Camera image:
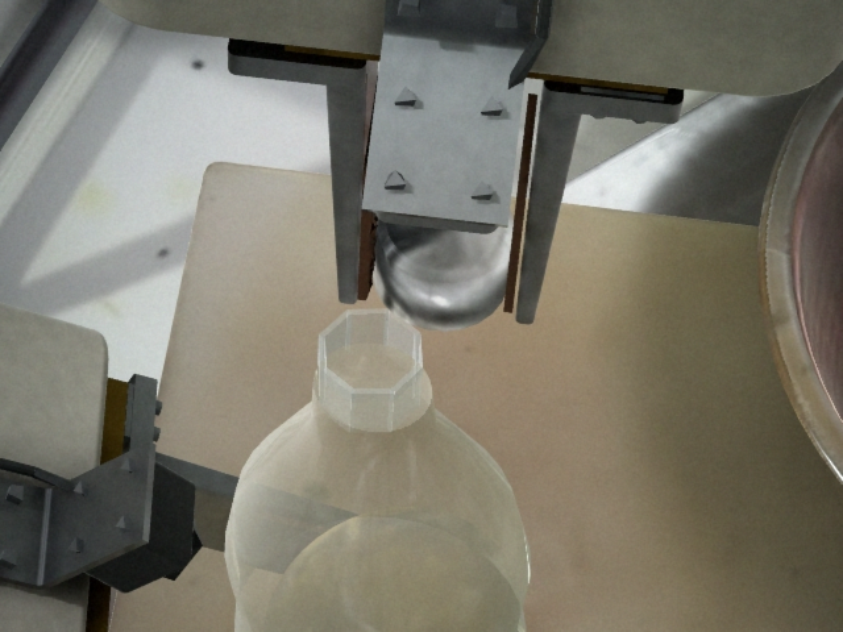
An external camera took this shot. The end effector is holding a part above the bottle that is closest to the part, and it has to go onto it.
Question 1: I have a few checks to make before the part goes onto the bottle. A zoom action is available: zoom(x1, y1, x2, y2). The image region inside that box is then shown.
zoom(240, 80, 600, 440)
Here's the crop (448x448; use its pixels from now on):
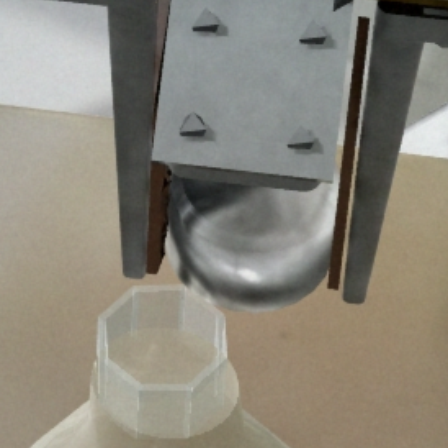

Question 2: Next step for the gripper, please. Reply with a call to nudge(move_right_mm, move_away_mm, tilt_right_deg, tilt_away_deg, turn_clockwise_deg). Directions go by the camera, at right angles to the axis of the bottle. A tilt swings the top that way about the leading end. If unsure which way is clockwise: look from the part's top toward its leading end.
nudge(-14.7, -6.1, -1, 0, 0)

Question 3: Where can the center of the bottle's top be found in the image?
(162, 336)

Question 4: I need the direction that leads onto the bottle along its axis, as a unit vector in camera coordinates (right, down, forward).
[-0.04, 0.57, 0.82]

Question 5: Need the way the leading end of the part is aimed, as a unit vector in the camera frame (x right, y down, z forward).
[-0.05, 0.57, 0.82]

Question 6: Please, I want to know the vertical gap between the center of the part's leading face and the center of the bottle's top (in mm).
22 mm

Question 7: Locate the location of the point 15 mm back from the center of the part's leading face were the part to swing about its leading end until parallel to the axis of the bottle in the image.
(253, 192)

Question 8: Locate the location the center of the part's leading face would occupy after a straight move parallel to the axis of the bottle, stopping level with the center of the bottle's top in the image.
(244, 313)

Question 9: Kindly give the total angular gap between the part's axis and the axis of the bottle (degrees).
1 degree
